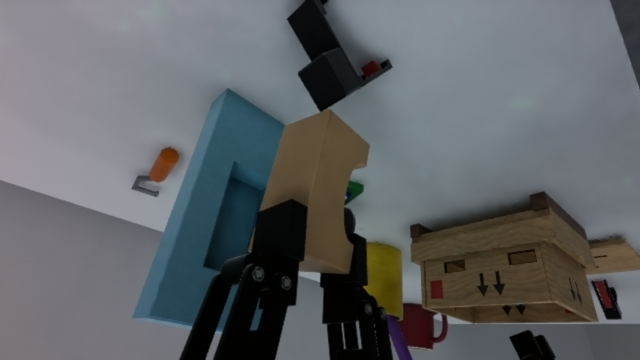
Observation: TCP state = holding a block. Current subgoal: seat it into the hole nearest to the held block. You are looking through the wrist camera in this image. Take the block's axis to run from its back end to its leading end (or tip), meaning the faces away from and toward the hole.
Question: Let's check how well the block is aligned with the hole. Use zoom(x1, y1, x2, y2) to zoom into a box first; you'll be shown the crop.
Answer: zoom(110, 80, 390, 360)
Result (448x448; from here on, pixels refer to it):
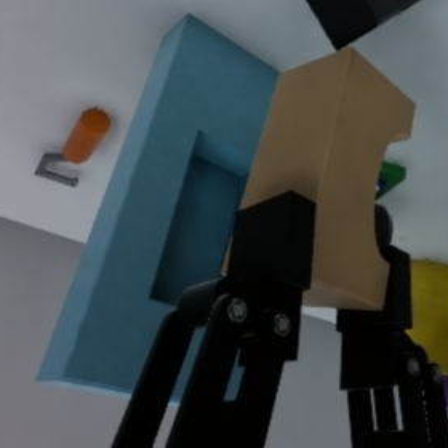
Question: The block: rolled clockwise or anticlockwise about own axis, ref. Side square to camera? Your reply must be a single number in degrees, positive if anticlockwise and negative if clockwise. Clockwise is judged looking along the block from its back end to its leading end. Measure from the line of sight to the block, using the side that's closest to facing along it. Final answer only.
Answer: -31
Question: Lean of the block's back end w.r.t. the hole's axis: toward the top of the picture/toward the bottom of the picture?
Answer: Down
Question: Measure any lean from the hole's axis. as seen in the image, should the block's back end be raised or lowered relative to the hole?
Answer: it should be raised.
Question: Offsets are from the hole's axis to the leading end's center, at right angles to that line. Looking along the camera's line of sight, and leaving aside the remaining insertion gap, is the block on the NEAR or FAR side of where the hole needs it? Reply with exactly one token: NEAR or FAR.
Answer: NEAR
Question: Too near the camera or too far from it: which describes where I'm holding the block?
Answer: Too near the camera.
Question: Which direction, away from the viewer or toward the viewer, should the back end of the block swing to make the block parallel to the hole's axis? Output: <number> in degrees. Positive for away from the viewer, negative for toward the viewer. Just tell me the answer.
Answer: 0
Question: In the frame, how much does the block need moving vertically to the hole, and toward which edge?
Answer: 1 mm, toward the bottom edge
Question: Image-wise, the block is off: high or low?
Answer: High
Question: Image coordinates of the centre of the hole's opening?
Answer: x=214, y=222
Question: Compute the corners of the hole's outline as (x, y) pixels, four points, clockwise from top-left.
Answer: x=198, y=129, x=266, y=164, x=232, y=323, x=148, y=298
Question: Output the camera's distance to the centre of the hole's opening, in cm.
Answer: 18.7 cm
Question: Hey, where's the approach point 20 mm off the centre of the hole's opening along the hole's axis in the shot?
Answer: x=248, y=209
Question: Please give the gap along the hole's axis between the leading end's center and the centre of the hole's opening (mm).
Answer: 43
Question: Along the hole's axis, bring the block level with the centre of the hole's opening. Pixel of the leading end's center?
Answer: x=209, y=220
